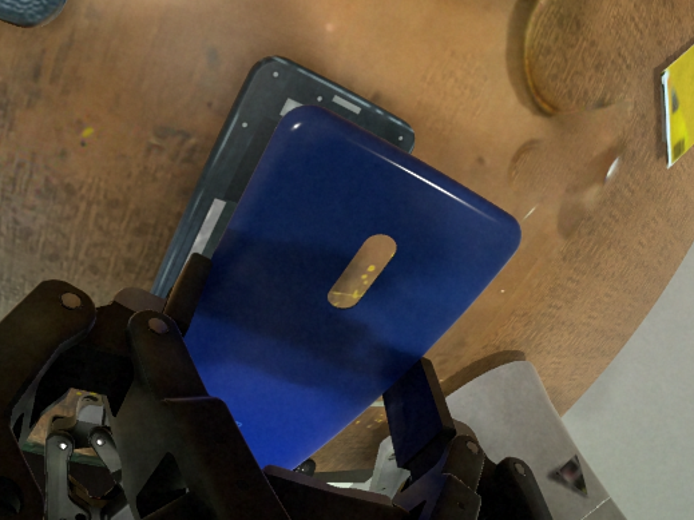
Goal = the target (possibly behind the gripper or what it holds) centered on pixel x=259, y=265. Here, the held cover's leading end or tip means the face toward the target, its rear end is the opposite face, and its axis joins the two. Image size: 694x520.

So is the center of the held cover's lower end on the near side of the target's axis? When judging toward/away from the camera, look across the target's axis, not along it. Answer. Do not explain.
no

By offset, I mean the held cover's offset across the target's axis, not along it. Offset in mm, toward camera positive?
-3 mm

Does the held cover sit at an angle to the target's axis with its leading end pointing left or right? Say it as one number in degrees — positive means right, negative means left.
+19

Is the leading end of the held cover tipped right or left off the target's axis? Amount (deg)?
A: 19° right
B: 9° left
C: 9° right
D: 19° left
A

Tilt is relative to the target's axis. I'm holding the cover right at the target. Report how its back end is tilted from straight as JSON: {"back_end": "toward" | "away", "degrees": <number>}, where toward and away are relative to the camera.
{"back_end": "toward", "degrees": 7}

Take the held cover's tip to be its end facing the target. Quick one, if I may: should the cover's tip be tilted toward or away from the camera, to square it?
Toward

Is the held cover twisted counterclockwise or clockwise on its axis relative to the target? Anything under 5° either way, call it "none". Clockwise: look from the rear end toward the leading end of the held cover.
none

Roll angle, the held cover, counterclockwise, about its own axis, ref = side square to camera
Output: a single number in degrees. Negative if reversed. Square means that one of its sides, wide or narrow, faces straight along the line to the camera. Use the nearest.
-21

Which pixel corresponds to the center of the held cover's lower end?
[286, 361]

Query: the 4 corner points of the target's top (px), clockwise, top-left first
[265, 46], [425, 132], [257, 393], [122, 369]

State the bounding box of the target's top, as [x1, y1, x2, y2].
[122, 46, 425, 393]

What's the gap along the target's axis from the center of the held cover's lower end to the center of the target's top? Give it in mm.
54 mm

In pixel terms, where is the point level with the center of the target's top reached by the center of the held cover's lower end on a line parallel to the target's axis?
[256, 272]

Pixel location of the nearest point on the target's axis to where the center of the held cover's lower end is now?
[290, 353]
